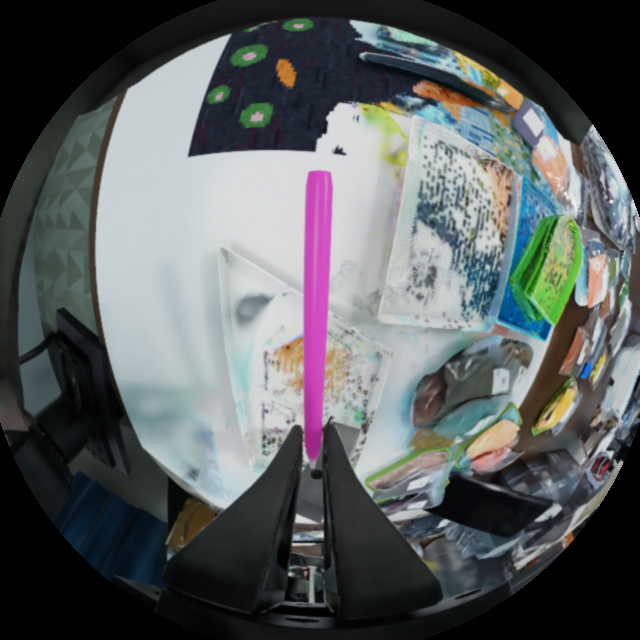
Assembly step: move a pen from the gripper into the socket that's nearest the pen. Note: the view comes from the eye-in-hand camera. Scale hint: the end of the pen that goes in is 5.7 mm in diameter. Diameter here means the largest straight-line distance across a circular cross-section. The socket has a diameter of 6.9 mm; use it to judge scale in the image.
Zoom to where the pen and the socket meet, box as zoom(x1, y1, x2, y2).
zoom(260, 410, 360, 510)
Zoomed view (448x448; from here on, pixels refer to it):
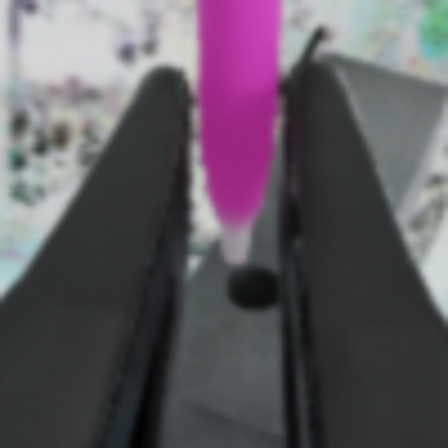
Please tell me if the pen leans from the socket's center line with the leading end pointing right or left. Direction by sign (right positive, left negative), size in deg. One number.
2
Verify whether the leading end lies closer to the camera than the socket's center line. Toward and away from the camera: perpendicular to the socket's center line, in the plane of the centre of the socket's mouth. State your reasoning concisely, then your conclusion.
Leading end at (235, 254), socket at (254, 288)
Gap along the axis ≈ 9.7 mm
Pushed straight in, it lands at (230, 300)
Its miss has a component of 14.2 px closer to the camera
Scale that way ≈ 6.47 px/mm
Offset = 14.2 / 6.47 = 2.2 mm
Answer: Yes
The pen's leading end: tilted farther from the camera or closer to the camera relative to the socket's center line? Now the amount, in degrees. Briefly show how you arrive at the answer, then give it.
If it were straight, the pen would be seen about 37° from end-on
It's seen about 31° from end-on
Its tail end leans 37 - 31 = 6° closer to the camera, so its leading end points farther from the camera
Answer: Farther, 6°
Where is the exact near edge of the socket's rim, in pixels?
(252, 311)
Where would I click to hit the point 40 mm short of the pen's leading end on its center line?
(239, 21)
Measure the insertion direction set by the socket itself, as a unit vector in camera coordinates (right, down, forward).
[-0.08, 0.95, 0.29]
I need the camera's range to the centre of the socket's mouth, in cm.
13.2 cm
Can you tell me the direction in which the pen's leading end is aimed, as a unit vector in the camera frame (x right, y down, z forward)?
[-0.03, 0.92, 0.39]
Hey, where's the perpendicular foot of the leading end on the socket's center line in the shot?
(261, 242)
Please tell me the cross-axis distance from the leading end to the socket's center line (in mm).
3.5 mm
